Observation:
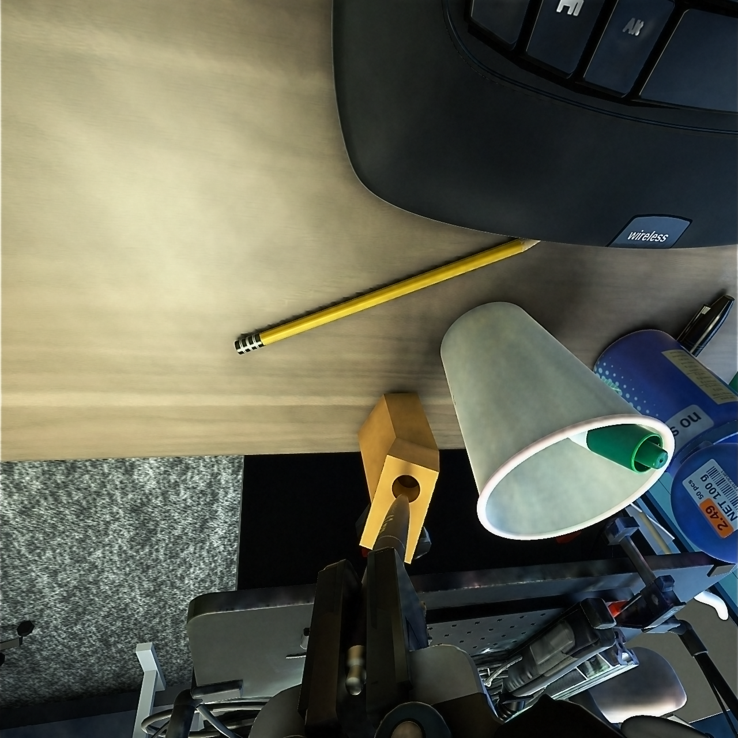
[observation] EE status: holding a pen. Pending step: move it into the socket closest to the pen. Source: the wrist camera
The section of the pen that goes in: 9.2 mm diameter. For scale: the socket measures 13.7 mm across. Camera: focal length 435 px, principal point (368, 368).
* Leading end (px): (402, 499)
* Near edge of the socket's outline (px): (409, 475)
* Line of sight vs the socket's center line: 17°
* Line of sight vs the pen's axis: 14°
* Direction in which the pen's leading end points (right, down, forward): [0.14, 0.05, 0.99]
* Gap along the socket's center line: 1.3 mm
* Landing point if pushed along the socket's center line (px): (402, 498)
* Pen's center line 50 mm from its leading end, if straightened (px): (392, 541)
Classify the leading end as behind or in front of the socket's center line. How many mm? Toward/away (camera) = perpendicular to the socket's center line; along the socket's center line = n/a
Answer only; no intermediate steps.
Behind, 5.0 mm
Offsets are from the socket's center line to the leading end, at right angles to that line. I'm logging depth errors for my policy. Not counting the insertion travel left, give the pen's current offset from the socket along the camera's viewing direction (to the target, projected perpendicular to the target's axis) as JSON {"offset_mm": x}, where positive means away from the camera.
{"offset_mm": 5.0}
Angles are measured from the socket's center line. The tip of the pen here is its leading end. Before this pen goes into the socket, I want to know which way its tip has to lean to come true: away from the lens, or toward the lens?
Toward the lens
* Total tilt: 4°
